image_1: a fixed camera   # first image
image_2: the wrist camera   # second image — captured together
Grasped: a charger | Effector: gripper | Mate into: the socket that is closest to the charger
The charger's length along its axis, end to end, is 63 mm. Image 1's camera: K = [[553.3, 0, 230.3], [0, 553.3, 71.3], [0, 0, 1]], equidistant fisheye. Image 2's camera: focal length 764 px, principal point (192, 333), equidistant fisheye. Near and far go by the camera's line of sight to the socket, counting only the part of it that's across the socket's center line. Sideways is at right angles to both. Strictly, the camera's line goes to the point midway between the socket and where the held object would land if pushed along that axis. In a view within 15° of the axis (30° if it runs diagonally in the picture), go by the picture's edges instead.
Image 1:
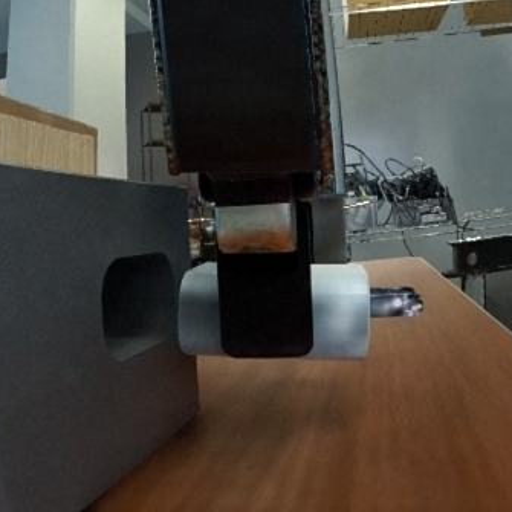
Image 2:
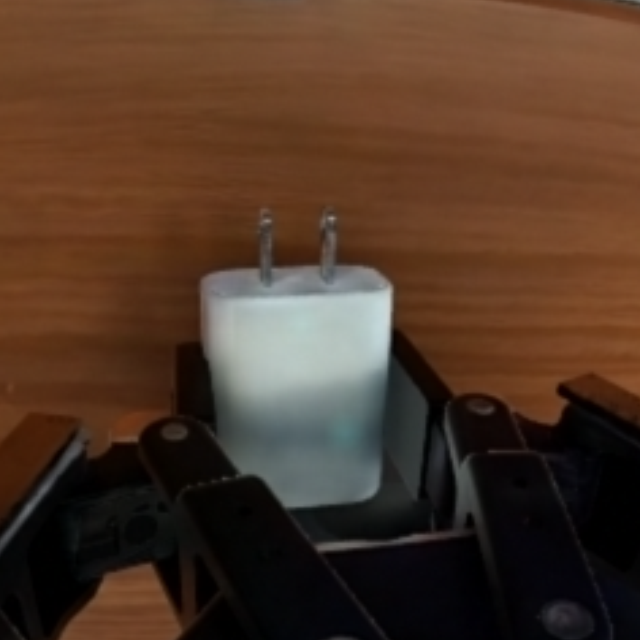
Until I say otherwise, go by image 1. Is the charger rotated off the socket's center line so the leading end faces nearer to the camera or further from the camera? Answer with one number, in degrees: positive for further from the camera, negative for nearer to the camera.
-8

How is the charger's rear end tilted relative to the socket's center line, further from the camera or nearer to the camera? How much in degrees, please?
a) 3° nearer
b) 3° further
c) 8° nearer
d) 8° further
d

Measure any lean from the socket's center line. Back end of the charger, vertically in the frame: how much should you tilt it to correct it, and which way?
3°, up

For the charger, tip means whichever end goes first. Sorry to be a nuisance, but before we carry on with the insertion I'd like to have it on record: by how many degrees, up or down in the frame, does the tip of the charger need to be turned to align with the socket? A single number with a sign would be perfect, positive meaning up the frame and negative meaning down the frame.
-3°

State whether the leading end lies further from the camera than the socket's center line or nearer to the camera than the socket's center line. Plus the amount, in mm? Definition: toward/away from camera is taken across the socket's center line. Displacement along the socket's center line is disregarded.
25 mm further

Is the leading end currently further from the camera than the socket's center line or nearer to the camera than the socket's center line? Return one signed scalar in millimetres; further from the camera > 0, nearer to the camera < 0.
25
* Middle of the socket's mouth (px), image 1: (142, 302)
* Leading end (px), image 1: (195, 305)
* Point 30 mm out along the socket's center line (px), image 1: (261, 303)
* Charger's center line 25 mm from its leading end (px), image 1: (283, 309)
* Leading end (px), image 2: (293, 481)
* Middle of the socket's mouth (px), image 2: (394, 510)
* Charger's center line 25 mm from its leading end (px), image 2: (294, 380)
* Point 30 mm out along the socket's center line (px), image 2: (424, 397)
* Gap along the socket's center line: 4 mm
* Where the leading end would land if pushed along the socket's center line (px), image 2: (290, 497)
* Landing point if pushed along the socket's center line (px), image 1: (180, 305)
